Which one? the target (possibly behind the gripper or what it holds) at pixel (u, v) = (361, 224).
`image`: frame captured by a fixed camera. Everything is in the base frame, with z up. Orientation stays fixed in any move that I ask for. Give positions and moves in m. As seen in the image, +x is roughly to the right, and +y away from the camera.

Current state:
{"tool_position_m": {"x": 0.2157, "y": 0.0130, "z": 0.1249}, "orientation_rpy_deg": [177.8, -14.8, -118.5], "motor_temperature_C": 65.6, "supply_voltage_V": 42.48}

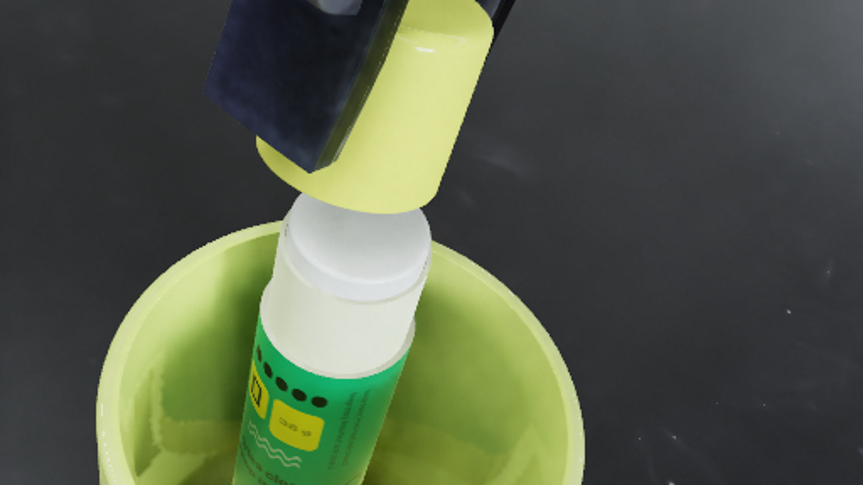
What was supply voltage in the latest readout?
42.48 V

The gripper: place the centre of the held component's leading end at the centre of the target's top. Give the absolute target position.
{"x": 0.2203, "y": 0.0109, "z": 0.1127}
